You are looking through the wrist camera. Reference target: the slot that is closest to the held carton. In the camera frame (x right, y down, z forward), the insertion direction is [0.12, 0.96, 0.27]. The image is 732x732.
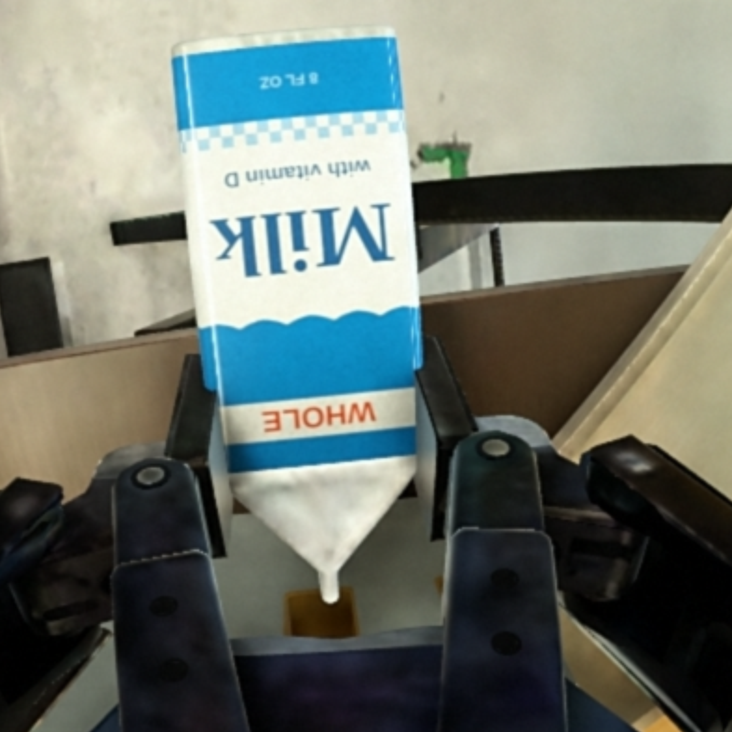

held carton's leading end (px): (323, 561)
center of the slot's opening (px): (321, 637)
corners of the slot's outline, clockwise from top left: (287, 596), (349, 590), (363, 688), (287, 694)
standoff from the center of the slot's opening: 18.8 mm
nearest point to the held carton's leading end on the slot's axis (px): (315, 567)
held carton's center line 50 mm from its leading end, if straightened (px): (302, 336)
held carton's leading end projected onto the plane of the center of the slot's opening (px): (329, 632)
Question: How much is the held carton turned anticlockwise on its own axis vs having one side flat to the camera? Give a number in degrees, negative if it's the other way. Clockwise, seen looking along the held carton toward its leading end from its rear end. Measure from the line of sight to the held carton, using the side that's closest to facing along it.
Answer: 2
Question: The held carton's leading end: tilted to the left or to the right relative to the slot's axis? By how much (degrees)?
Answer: left, 1°
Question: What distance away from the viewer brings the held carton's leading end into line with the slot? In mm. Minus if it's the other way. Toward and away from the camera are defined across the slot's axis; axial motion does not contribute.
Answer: -2.0
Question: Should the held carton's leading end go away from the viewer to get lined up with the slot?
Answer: no
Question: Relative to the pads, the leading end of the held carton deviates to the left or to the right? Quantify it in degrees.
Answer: right, 1°
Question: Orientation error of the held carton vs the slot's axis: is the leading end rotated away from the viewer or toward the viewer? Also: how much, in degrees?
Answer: toward, 1°
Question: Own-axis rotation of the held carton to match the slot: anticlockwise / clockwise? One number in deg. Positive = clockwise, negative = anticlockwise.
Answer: 2
